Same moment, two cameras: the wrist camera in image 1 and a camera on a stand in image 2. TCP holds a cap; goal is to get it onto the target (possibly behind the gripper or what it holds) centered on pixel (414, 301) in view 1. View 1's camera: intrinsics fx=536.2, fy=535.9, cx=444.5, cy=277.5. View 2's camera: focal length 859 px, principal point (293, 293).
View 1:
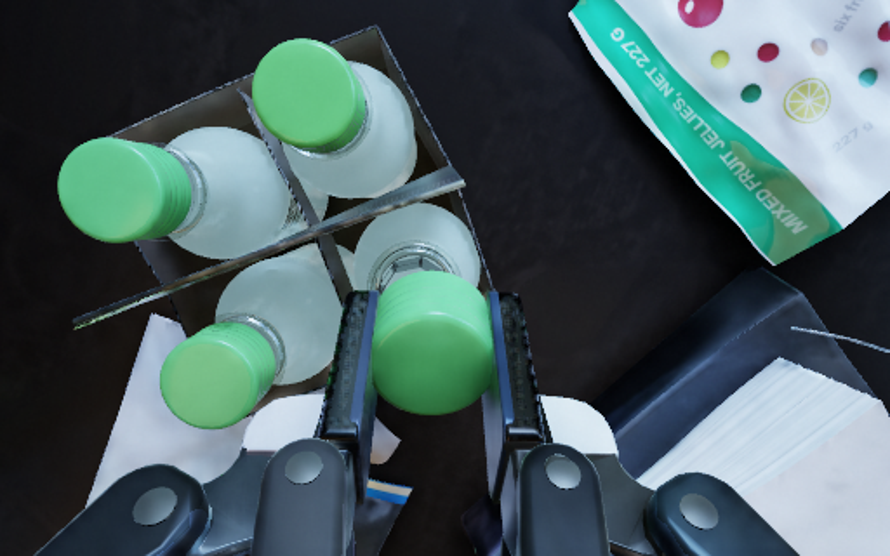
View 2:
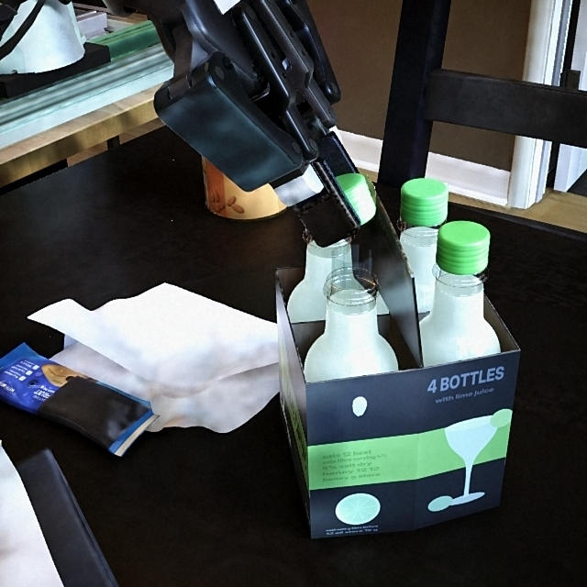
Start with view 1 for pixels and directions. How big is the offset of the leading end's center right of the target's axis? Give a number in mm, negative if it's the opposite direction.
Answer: 4.3
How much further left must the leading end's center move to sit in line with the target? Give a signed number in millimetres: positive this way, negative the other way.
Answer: 4.3
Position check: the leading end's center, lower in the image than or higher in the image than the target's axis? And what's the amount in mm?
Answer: Lower, 0.2 mm
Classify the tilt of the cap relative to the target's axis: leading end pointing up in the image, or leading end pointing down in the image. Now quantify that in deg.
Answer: Up, 20°
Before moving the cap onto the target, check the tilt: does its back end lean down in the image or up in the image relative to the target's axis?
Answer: Down
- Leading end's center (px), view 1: (431, 319)
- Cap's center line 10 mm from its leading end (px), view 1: (431, 345)
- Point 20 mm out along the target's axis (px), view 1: (412, 317)
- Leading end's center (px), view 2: (350, 219)
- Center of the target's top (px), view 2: (351, 253)
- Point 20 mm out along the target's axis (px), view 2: (352, 216)
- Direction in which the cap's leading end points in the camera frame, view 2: [0.36, 0.83, 0.42]
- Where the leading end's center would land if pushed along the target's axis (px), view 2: (349, 258)
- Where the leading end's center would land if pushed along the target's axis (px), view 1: (430, 301)
